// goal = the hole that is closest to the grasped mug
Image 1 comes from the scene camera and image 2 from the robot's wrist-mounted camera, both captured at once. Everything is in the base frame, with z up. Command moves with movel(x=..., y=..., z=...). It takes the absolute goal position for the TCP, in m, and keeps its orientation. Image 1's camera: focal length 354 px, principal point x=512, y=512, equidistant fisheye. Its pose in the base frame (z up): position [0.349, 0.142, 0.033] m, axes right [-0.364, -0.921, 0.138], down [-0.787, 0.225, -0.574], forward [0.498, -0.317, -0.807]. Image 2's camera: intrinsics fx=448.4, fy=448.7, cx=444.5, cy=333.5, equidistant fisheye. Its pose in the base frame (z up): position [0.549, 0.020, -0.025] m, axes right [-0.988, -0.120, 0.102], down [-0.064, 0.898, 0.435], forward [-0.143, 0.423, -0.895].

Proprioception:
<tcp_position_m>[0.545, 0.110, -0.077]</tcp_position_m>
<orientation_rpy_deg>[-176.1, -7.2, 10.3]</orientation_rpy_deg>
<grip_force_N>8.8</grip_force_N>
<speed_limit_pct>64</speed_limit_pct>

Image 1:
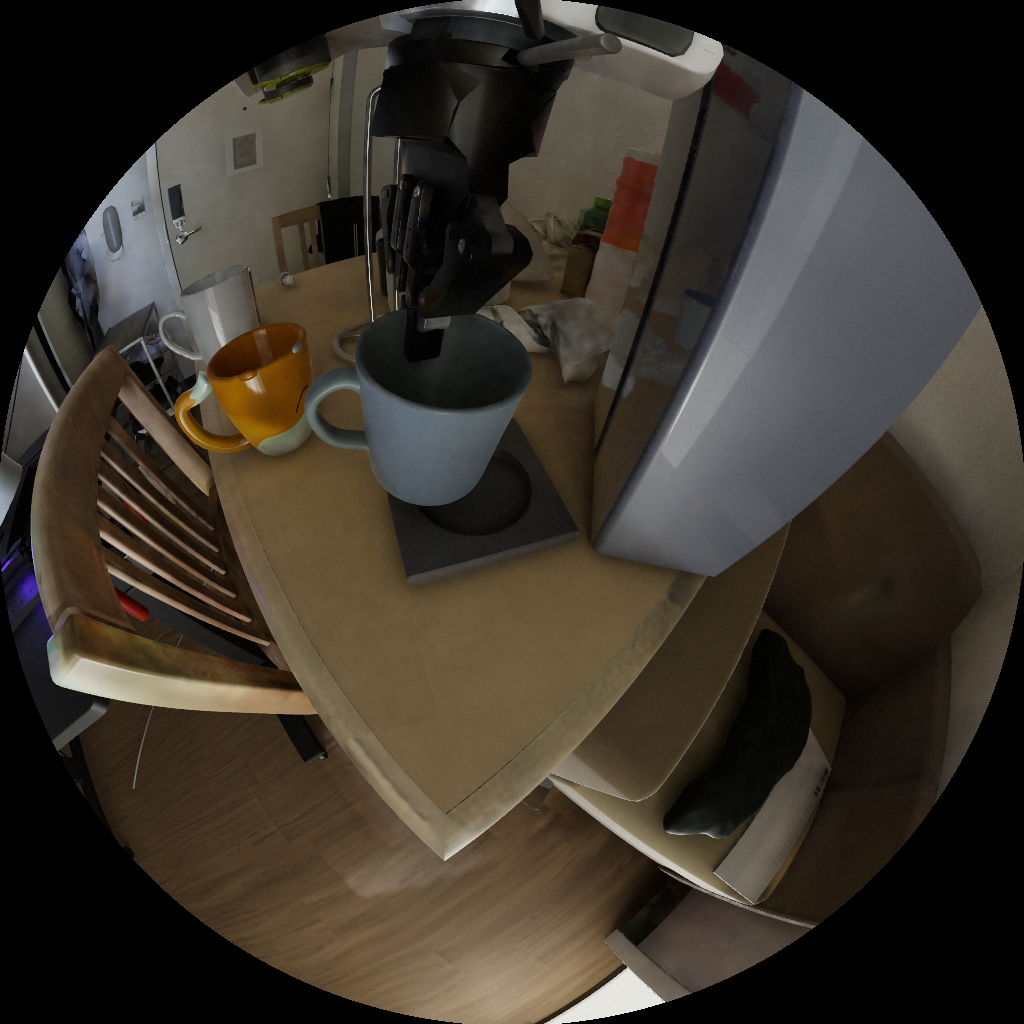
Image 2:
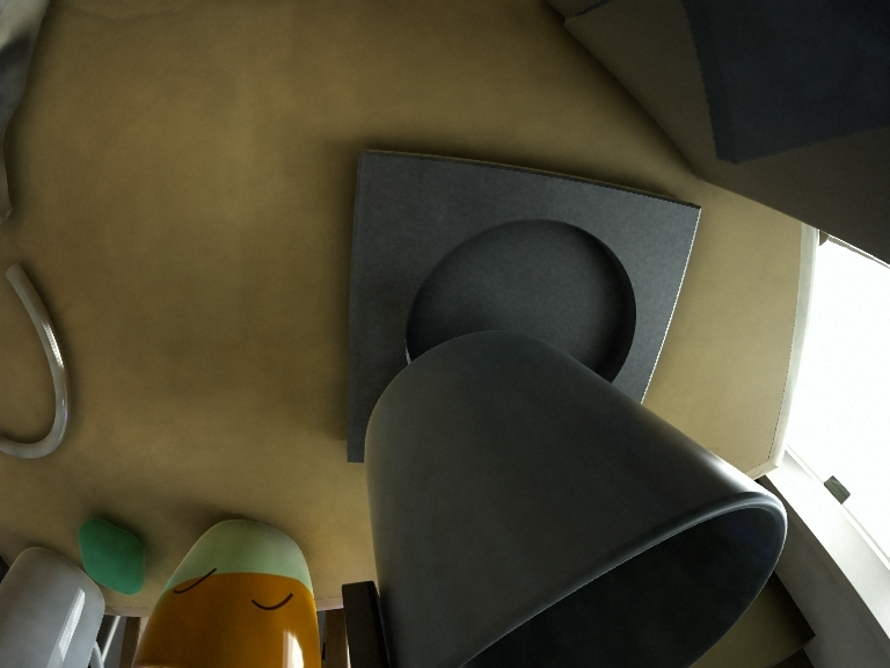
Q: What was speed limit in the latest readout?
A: 64%

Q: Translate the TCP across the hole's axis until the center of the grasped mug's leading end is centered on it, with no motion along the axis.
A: movel(x=0.529, y=0.082, z=-0.077)

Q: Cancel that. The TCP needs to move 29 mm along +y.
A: movel(x=0.545, y=0.139, z=-0.077)
